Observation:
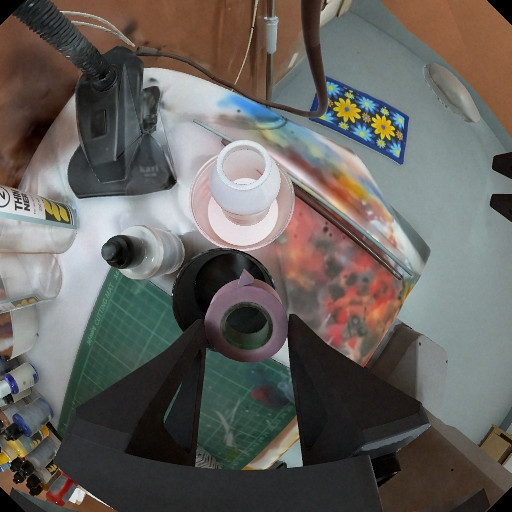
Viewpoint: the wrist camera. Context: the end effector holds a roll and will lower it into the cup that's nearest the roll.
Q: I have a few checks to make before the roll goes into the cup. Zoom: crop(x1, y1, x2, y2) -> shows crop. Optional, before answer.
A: crop(100, 170, 340, 410)
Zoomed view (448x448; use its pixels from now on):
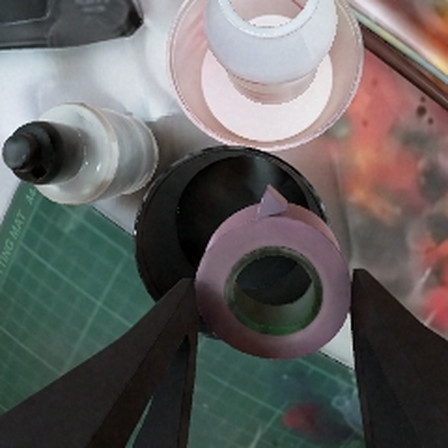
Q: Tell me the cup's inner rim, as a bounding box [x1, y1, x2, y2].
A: [136, 148, 329, 338]
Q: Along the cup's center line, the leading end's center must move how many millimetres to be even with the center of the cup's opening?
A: Can't tell exactly when looking along the axis: probably 0 to 15 mm. A side view would settle it.
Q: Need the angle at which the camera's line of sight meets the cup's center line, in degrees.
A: 13.3
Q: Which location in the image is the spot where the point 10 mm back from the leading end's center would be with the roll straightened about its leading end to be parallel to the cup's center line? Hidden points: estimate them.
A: [273, 278]
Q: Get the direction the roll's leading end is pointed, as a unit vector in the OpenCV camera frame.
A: [-0.03, -0.09, 1.00]
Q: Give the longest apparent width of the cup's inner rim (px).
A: 195
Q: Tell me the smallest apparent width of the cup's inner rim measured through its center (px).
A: 187
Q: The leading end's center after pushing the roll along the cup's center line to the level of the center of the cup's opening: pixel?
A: [273, 263]
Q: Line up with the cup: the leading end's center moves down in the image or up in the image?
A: up
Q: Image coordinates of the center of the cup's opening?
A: [230, 247]
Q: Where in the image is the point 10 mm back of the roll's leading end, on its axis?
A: [272, 281]
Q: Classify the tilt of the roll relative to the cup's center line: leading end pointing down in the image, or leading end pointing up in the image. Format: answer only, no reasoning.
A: up
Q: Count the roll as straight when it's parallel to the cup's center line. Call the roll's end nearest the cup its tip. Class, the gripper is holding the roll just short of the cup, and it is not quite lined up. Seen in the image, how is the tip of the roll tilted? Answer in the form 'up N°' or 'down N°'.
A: up 4.3°
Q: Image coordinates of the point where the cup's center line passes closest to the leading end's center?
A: [228, 253]
